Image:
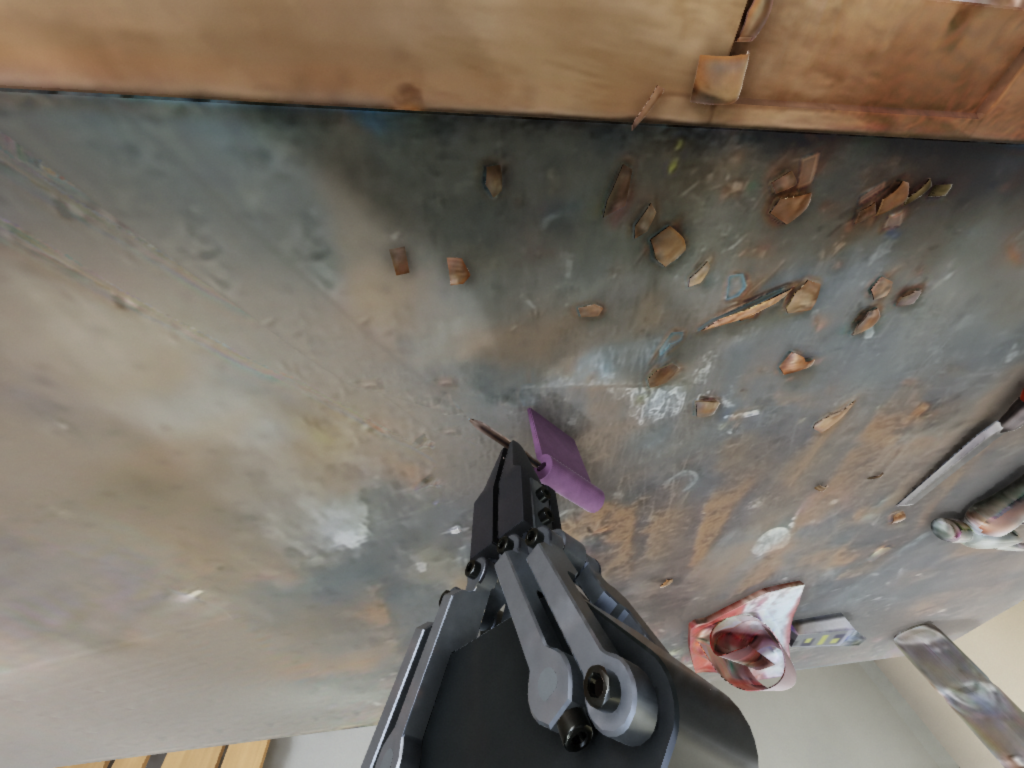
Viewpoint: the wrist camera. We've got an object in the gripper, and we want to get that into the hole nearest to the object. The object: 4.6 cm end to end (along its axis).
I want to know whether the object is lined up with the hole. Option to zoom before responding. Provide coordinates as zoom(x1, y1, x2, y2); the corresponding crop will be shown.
zoom(480, 400, 580, 500)
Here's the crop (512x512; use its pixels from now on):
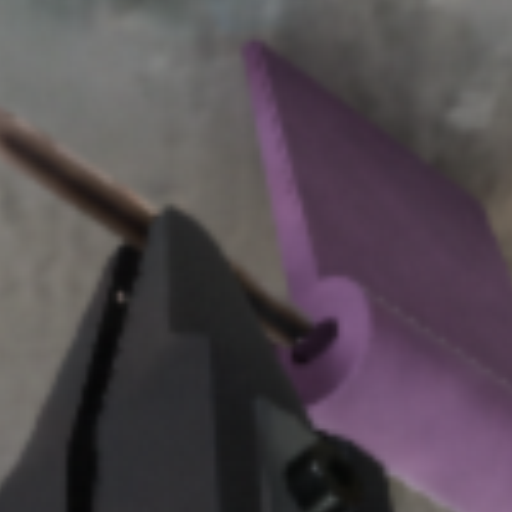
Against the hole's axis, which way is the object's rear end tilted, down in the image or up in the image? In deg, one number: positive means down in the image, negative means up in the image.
-0.9
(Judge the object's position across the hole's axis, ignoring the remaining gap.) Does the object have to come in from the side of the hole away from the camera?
Yes
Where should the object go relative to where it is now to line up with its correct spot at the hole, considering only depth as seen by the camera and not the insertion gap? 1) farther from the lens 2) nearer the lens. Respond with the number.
2
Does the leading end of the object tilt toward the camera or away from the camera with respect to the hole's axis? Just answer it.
Toward
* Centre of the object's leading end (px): (300, 333)
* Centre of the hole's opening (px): (314, 341)
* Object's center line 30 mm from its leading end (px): (77, 185)
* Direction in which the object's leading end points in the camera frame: [0.74, 0.56, 0.38]
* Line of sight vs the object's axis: 56.4 degrees
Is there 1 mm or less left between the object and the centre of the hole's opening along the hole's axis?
Yes
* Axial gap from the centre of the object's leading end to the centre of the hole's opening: 0.2 mm
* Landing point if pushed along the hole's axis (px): (301, 334)
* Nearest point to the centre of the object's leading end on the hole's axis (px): (313, 341)
